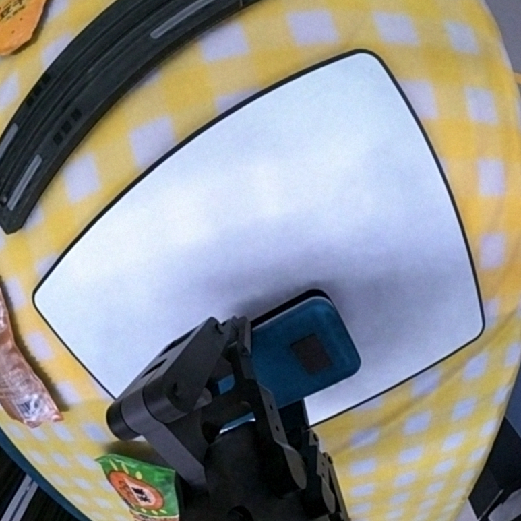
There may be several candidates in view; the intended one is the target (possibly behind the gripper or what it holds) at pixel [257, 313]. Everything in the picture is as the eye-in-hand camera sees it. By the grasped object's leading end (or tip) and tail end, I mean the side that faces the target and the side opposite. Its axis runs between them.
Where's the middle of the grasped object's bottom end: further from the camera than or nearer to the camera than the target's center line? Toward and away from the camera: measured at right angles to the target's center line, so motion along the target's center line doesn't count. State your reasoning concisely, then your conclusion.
Leading end at (263, 357), target at (257, 313)
Gap along the axis ≈ 11.1 mm
Pushed straight on, it lands at (263, 348)
Its miss has a component of 35.1 px further from the camera
Scale that way ≈ 1.33 px/mm
Offset = 35.1 / 1.33 = 26.4 mm
Answer: Further
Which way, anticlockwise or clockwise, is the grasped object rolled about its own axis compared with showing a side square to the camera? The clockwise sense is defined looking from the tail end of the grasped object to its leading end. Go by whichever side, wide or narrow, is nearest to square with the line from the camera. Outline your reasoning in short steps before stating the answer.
Across its leading end, its midline runs from (197, 389) to (341, 317)
Square to the camera, that would run from (179, 352) to (346, 360)
So it's rolled about 34° anticlockwise
Answer: Anticlockwise
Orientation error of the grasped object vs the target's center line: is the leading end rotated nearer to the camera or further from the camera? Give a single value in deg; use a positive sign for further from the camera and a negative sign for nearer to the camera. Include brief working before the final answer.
If it were straight, the grasped object would be seen about 34° from end-on
It's seen about 36° from end-on
Its tail end leans 36 - 34 = 2° further from the camera, so its leading end points nearer to the camera
Answer: -2
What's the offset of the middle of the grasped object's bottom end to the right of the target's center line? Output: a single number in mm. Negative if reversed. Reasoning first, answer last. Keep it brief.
Leading end at (263, 357), target at (257, 313)
Gap along the axis ≈ 11.1 mm
Pushed straight on, it lands at (263, 348)
Its miss has a component of 6.8 px to the right
Scale that way ≈ 1.51 px/mm
Offset = 6.8 / 1.51 = 4.5 mm
Answer: 4.5
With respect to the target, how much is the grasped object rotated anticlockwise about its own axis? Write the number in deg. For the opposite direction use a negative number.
0
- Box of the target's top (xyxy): [26, 42, 487, 470]
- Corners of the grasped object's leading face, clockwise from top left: (173, 363), (321, 282), (357, 349), (219, 411)
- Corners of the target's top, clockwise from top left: (26, 298), (371, 42), (487, 333), (195, 470)
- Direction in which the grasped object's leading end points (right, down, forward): [0.03, -0.49, 0.87]
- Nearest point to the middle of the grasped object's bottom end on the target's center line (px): (257, 320)
